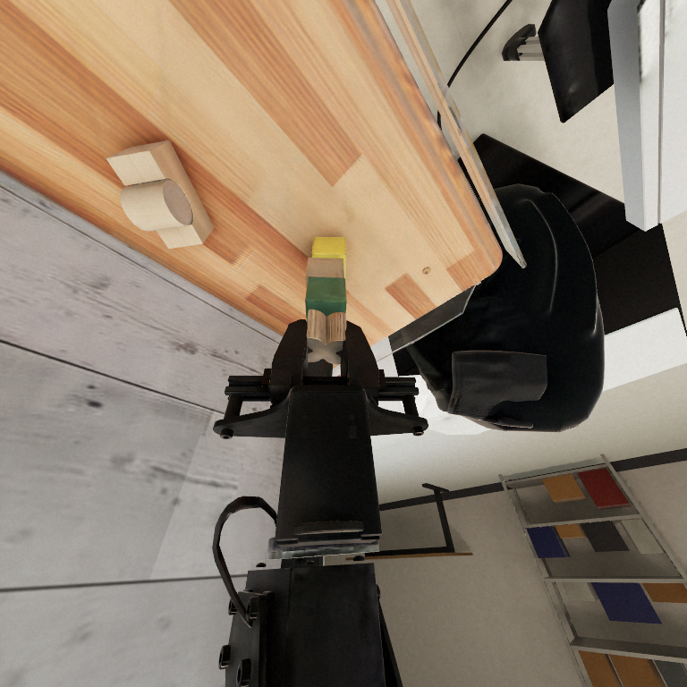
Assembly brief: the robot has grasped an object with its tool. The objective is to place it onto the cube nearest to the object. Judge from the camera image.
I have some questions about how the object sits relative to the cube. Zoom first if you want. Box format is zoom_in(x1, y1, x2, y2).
zoom_in(250, 260, 360, 370)
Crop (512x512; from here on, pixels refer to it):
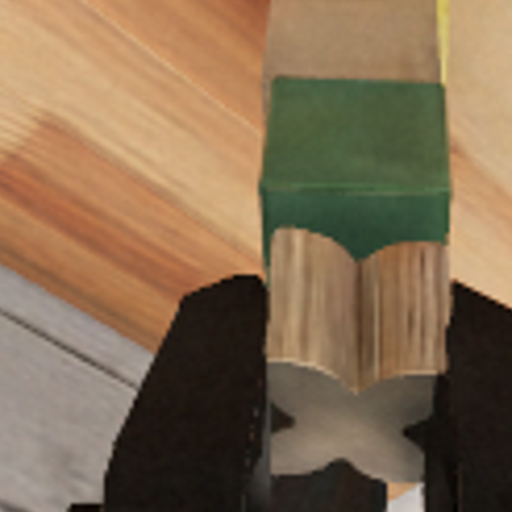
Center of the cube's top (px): (355, 261)
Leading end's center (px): (352, 295)
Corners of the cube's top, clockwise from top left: (256, 184), (453, 190), (441, 329), (266, 325)
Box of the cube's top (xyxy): [256, 184, 453, 329]
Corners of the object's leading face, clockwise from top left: (270, 223), (450, 241), (423, 357), (262, 343)
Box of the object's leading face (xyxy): [262, 223, 450, 357]
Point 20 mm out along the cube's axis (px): (352, 355)
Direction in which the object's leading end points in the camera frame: [-0.03, -0.76, 0.65]
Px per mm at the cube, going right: 6.5
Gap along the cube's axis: 13 mm
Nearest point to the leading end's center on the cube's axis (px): (353, 322)
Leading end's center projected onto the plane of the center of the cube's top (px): (353, 234)
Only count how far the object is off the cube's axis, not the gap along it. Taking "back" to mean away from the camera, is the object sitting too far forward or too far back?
too far forward
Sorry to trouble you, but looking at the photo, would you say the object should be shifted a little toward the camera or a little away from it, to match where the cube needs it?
away
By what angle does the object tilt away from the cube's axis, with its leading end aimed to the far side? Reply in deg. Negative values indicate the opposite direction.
-1
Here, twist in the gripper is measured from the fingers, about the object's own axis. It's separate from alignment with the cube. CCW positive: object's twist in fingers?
-4°
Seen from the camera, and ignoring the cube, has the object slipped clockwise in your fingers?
Yes
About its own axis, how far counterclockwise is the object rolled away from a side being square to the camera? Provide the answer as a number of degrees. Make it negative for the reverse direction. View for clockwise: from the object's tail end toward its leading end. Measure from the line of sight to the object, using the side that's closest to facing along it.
-5
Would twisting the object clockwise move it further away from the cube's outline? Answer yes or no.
Yes
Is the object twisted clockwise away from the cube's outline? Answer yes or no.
Yes
